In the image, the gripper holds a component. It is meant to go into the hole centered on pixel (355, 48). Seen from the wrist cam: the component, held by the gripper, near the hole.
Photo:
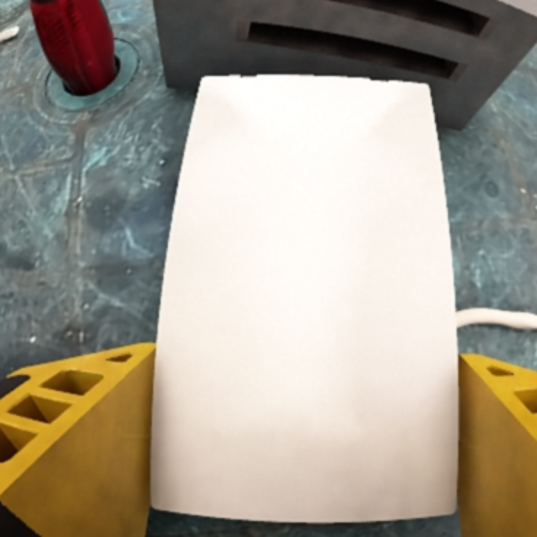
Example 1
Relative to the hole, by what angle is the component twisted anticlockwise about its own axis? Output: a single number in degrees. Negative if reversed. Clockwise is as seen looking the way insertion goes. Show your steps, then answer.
Across its leading end, its midline runs from [204, 84] to [425, 89]
Matched to the hole, that would run from [201, 71] to [419, 101]
So it's rolled about 10° anticlockwise
Answer: +10

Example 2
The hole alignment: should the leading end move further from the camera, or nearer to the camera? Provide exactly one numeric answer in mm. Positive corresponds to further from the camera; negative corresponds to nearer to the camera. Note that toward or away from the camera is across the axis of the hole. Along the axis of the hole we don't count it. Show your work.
Leading end at [314, 82], hole at [355, 48]
Gap along the axis ≈ 16.0 mm
Pushed straight in, it lands at [316, 49]
Its miss has a component of 2.0 px further from the camera
Scale that way ≈ 2.09 px/mm
Offset = 2.0 / 2.09 = 1.0 mm
Answer: -1.0

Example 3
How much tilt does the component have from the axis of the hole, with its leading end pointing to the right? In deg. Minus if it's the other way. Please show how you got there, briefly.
Leading end at [314, 82]
50 mm back along its center line: [310, 225]
If it were straight, that would be at [306, 227]
The difference has a component of 4.6 px to the right
At about 3.89 px/mm, that's 4.6 / 3.89 = 1.2 mm
Its back end leans asin(1.2 / 50) = 1° that way, so its leading end points to the left
Answer: -1

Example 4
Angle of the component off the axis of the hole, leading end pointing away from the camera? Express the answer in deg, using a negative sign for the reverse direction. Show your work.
Leading end at [314, 82]
50 mm back along its center line: [310, 225]
If it were straight, that would be at [306, 227]
The difference has a component of 1.7 px nearer to the camera
At about 1.49 px/mm, that's 1.7 / 1.49 = 1.1 mm
Its back end leans asin(1.1 / 50) = 1° that way, so its leading end points further from the camera
Answer: +1
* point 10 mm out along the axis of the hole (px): [356, 68]
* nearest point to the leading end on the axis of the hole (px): [356, 81]
